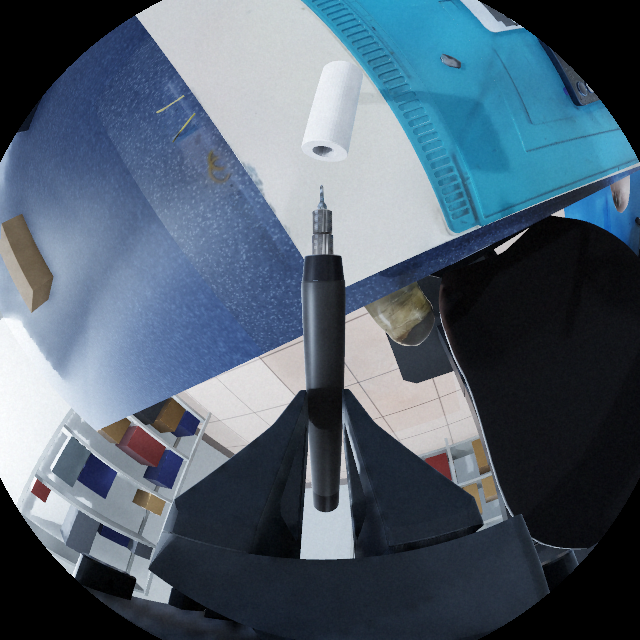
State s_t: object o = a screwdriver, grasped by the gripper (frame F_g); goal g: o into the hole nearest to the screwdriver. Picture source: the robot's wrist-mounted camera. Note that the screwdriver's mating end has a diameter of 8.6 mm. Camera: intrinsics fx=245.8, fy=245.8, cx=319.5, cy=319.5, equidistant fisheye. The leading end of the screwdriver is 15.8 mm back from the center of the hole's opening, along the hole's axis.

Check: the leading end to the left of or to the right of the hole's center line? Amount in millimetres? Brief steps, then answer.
Leading end at (321, 184), hole at (324, 151)
Gap along the axis ≈ 15.8 mm
Pushed straight in, it lands at (328, 152)
Its miss has a component of 4.0 px to the right
Scale that way ≈ 2.36 px/mm
Offset = 4.0 / 2.36 = 1.7 mm
So: right, 1.7 mm
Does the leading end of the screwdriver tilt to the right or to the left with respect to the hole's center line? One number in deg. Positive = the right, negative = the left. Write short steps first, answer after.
Leading end at (321, 184)
50 mm back along its center line: (323, 304)
If it were straight, that would be at (299, 302)
The difference has a component of 24.1 px to the right
At about 2.43 px/mm, that's 24.1 / 2.43 = 9.9 mm
Its tail end leans asin(9.9 / 50) = 11° that way, so its leading end points to the left
So: -11
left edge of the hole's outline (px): (312, 149)
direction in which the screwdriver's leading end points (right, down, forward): [-0.02, -0.98, -0.21]
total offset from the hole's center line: 1.7 mm
